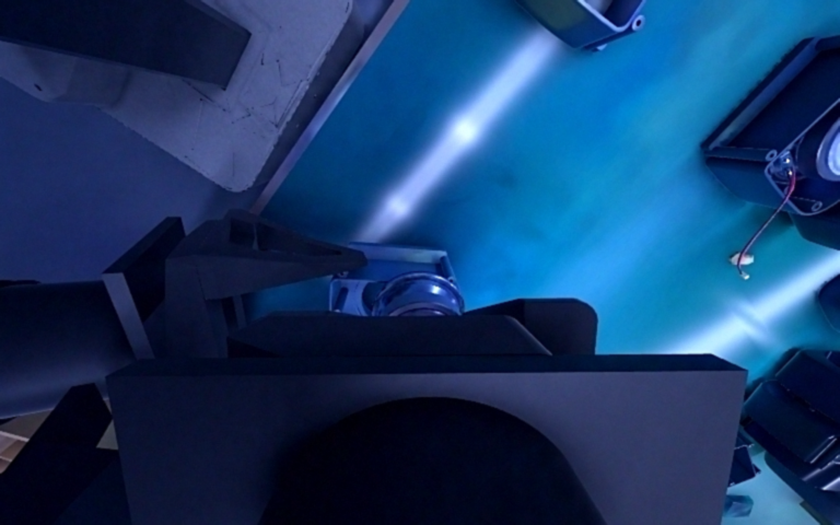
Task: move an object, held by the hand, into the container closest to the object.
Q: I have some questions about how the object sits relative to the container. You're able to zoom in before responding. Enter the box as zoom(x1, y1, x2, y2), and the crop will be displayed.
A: zoom(310, 120, 620, 430)
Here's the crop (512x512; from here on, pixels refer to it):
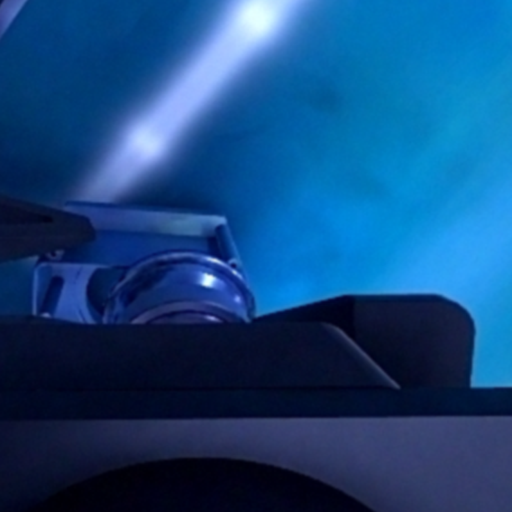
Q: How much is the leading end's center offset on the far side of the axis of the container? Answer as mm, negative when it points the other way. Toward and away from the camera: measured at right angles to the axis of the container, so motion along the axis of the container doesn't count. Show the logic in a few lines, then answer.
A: Leading end at [179, 315], container at [139, 333]
Gap along the axis ≈ 11.7 mm
Pushed straight in, it lands at [177, 296]
Its miss has a component of 35.6 px towards the camera
Scale that way ≈ 2.18 px/mm
Offset = 35.6 / 2.18 = 16.3 mm
Answer: -16.3
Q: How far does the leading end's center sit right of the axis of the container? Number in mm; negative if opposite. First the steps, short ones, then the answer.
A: Leading end at [179, 315], container at [139, 333]
Gap along the axis ≈ 11.7 mm
Pushed straight in, it lands at [177, 296]
Its miss has a component of 39.2 px right
Scale that way ≈ 2.65 px/mm
Offset = 39.2 / 2.65 = 14.8 mm
Answer: 14.8
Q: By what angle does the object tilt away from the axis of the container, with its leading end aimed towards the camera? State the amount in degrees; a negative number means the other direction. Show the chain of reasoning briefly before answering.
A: Leading end at [179, 315]
10 mm back along its center line: [181, 333]
If it were straight, that would be at [181, 333]
The difference has a component of 0.1 px away from the camera
At about 2.45 px/mm, that's 0.1 / 2.45 = 0.0 mm
Its rear end leans asin(0.0 / 10) = 0° that way
Answer: 0
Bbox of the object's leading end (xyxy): [103, 249, 253, 372]
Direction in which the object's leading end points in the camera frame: [-0.07, -0.44, 0.89]
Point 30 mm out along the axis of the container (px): [137, 391]
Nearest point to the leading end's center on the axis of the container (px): [138, 354]
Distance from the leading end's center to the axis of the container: 22.0 mm
